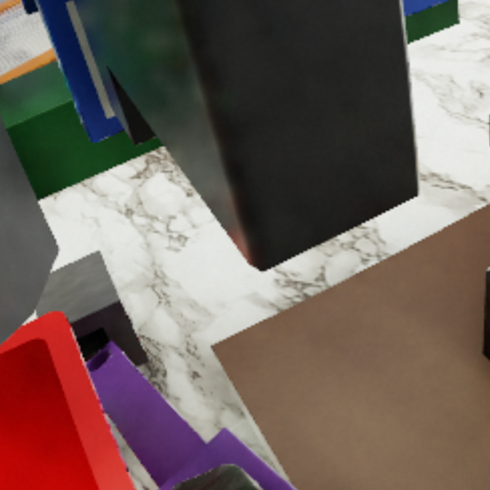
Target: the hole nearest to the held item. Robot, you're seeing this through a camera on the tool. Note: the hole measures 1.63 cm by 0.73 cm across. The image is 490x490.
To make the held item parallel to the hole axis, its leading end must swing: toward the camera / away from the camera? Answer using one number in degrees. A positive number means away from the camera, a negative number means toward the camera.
-5
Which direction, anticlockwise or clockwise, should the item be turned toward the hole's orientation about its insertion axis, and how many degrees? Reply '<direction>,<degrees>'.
clockwise,15
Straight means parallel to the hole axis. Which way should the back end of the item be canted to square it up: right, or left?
It should be canted left.
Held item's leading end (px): x=98, y=358
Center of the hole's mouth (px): x=85, y=345
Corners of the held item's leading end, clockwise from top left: x=78, y=367, x=108, y=340, x=117, y=349, x=87, y=376
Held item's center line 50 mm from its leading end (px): x=143, y=415
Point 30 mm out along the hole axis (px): x=96, y=386
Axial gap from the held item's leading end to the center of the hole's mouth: 7.8 mm
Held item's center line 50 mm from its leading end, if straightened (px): x=121, y=437
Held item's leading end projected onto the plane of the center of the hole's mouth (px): x=95, y=348
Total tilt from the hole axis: 10°
